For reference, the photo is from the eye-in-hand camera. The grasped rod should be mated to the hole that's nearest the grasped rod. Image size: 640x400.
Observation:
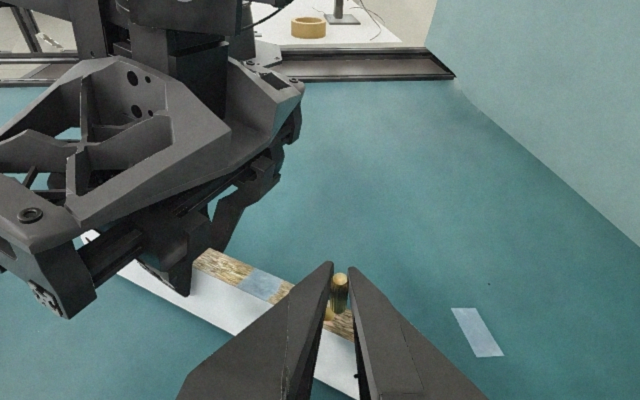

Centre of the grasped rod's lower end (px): [338, 308]
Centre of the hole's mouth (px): [326, 314]
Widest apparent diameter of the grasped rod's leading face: 15 px
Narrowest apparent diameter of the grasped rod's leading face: 14 px
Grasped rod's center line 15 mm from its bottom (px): [339, 291]
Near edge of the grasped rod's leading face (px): [337, 315]
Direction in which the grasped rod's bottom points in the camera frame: [0.00, 0.73, 0.69]
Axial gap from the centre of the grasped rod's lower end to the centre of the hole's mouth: 8.7 mm
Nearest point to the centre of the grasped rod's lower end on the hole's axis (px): [327, 303]
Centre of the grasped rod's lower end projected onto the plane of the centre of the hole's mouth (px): [337, 319]
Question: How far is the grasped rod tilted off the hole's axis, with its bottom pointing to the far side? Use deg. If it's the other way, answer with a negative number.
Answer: 5.8
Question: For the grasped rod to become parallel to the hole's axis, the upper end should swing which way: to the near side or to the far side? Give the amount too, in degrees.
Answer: 5.8° to the far side
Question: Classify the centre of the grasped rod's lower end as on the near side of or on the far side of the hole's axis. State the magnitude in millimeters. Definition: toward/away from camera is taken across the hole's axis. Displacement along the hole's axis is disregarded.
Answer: 2.2 mm to the near side
